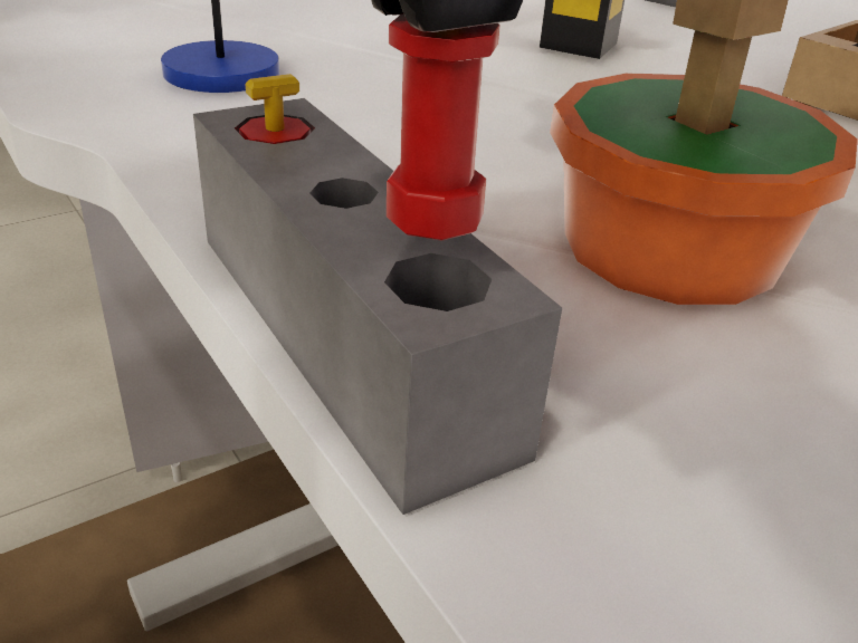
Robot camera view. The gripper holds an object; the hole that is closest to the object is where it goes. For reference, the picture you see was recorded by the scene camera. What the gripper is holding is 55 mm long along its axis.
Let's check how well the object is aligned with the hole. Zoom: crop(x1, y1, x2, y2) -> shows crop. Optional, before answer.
crop(290, 30, 670, 410)
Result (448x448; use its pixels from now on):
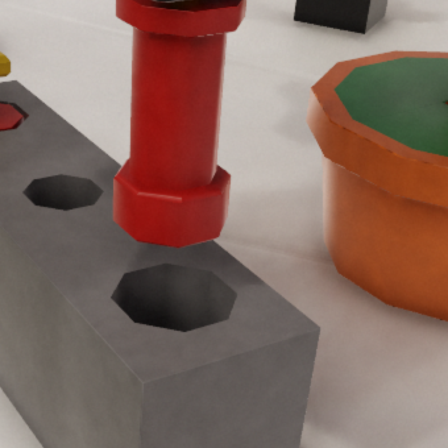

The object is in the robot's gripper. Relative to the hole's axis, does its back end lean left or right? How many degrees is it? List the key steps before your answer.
Bottom at (170, 223)
30 mm back along its center line: (179, 56)
If it were straight, that would be at (181, 56)
The difference has a component of 2.4 px left
At about 6.25 px/mm, that's 2.4 / 6.25 = 0.4 mm
Its back end leans asin(0.4 / 30) = 1° that way, so its bottom points right
=> Left, 1 degree

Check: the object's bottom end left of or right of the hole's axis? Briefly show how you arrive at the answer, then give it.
Bottom at (170, 223), hole at (174, 295)
Gap along the axis ≈ 11.9 mm
Pushed straight in, it lands at (166, 280)
Its miss has a component of 9.1 px left
Scale that way ≈ 5.48 px/mm
Offset = 9.1 / 5.48 = 1.7 mm
=> Left

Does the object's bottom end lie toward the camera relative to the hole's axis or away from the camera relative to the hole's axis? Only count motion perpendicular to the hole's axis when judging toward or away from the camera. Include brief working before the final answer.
Bottom at (170, 223), hole at (174, 295)
Gap along the axis ≈ 11.9 mm
Pushed straight in, it lands at (166, 280)
Its miss has a component of 14.7 px away from the camera
Scale that way ≈ 2.87 px/mm
Offset = 14.7 / 2.87 = 5.1 mm
=> Away

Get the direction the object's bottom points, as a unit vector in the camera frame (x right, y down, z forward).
[-0.04, 0.82, 0.57]

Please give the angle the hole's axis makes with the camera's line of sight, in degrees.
58 degrees

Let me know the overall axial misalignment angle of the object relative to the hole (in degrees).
1 degree
